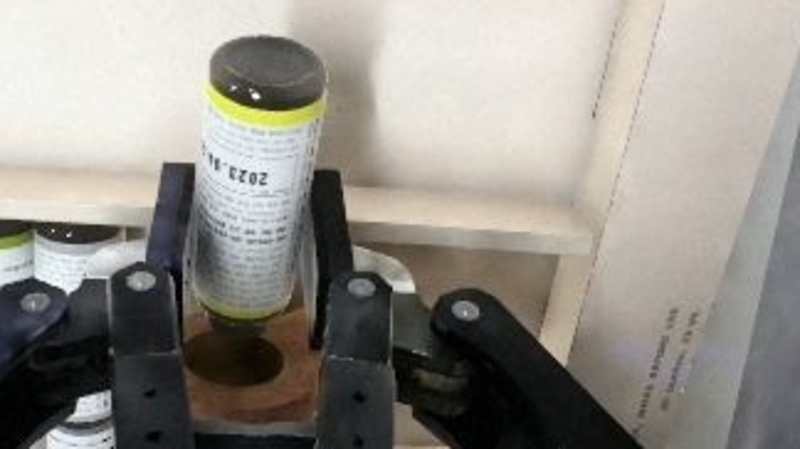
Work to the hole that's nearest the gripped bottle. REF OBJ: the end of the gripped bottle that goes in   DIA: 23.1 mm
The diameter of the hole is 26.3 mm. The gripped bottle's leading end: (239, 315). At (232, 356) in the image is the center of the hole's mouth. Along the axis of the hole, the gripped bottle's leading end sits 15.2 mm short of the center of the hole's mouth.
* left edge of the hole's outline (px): (181, 350)
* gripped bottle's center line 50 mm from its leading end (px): (259, 145)
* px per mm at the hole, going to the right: 4.0
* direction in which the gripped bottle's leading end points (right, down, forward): [-0.11, 0.74, 0.67]
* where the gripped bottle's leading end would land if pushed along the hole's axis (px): (232, 368)
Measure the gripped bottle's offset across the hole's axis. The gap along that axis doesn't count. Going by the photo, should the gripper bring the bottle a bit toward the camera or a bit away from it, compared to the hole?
A bit away from the camera, 5 mm.
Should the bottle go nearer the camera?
No
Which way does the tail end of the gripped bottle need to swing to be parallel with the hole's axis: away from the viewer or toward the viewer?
away
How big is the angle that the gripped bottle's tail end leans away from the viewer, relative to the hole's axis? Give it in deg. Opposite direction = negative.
-15
